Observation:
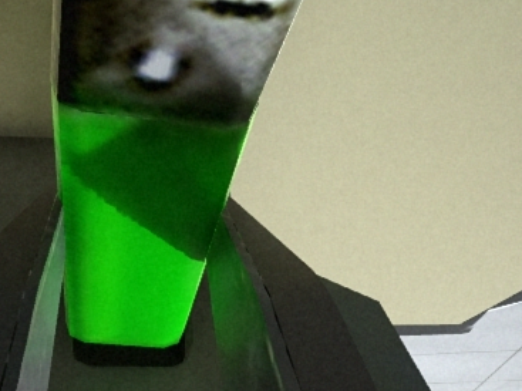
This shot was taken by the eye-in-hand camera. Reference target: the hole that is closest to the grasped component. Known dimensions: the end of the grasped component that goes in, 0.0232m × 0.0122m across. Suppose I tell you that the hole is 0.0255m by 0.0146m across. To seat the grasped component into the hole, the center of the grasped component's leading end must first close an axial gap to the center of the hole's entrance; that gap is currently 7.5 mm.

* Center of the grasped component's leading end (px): [125, 316]
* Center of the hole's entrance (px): [131, 330]
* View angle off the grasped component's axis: 26.3°
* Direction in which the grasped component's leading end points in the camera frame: [-0.10, 0.63, 0.77]
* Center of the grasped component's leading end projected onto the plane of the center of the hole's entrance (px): [124, 325]
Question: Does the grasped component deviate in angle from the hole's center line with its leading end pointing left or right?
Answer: Left
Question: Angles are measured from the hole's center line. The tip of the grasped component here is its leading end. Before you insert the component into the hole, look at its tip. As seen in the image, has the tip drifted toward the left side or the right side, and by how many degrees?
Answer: The left side, 1.5 degrees
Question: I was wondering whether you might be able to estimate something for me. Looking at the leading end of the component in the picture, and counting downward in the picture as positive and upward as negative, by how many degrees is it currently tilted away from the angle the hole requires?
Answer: +10.5°
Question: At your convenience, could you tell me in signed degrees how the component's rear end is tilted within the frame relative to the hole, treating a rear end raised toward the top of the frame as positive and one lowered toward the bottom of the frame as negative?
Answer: +10.5°
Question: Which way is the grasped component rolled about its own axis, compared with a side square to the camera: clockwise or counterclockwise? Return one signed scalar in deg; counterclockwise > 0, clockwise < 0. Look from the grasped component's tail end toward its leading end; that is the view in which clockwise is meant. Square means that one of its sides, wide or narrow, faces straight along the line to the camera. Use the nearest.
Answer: 4.5
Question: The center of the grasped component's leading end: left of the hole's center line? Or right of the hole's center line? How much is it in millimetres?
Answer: 2 mm left
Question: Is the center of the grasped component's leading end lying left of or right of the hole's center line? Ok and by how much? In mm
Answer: 2 mm left
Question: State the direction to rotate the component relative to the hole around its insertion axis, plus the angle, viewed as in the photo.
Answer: counterclockwise, 3.1°
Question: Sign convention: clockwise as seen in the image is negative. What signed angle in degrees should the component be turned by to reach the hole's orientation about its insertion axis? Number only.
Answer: 3.1
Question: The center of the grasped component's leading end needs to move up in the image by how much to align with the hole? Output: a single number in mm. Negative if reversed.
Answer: -1
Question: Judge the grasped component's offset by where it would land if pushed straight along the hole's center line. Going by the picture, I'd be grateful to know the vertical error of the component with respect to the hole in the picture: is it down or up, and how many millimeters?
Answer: Up, 1 mm
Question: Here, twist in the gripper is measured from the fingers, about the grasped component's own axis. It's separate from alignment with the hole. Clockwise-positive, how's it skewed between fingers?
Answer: +1.7°
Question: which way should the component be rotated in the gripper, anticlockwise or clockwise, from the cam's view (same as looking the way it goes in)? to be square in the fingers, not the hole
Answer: anticlockwise
